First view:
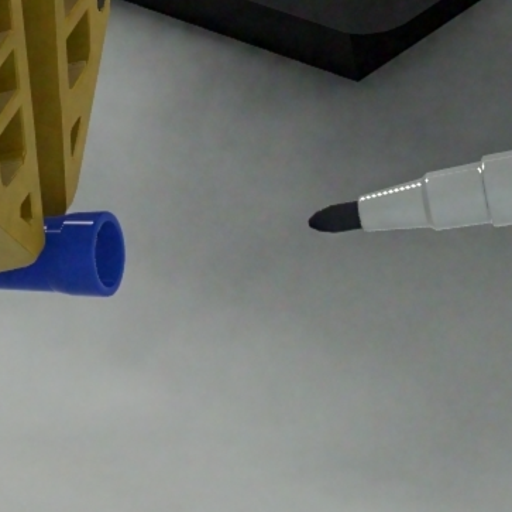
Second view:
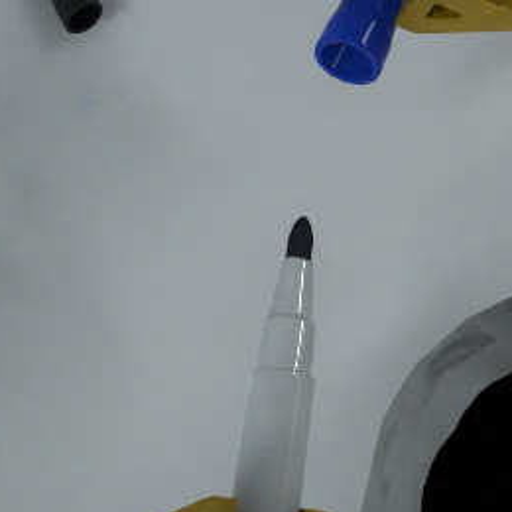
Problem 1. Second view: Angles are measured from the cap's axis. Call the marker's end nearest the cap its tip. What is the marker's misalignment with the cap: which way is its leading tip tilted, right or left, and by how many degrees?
Left, 15 degrees
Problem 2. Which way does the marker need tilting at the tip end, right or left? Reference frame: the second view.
Right
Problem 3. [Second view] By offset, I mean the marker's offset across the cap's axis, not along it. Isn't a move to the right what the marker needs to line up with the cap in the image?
No
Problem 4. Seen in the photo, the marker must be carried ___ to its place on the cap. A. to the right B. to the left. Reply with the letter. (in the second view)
B
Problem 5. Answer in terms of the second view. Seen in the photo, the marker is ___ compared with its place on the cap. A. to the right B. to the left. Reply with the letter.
A
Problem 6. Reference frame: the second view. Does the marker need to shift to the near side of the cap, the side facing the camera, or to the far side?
far
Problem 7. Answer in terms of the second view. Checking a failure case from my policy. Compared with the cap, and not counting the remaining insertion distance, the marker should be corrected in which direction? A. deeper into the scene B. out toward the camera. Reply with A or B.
A
